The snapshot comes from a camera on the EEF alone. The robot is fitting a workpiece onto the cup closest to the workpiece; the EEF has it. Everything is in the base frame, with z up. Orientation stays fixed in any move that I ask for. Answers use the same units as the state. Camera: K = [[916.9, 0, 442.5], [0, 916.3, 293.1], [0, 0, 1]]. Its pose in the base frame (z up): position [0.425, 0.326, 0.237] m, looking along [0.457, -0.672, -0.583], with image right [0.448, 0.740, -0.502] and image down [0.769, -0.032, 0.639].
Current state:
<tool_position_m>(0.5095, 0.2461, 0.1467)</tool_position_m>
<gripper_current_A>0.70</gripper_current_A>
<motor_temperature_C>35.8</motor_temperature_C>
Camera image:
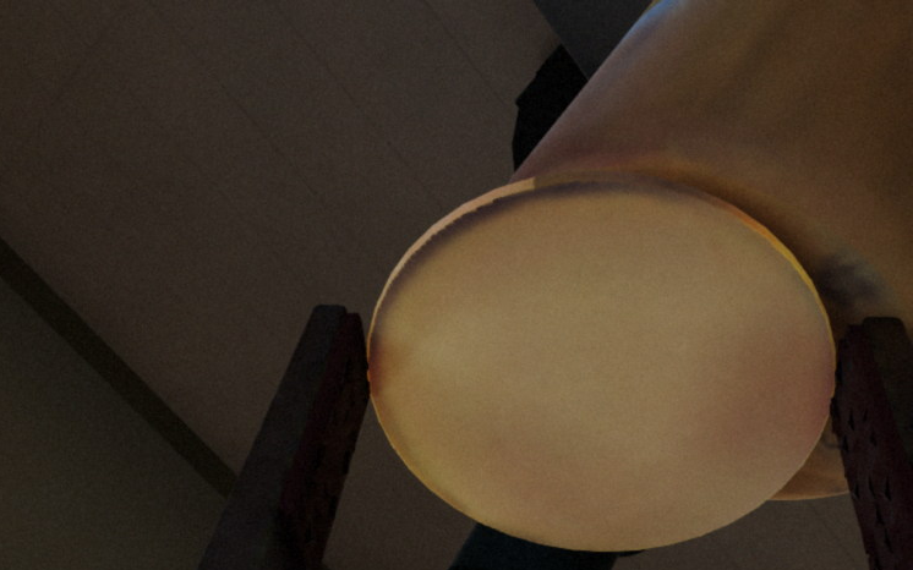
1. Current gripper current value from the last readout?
0.70 A

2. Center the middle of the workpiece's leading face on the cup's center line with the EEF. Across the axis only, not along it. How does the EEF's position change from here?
(0.0123, 0.0042, 0.0000)
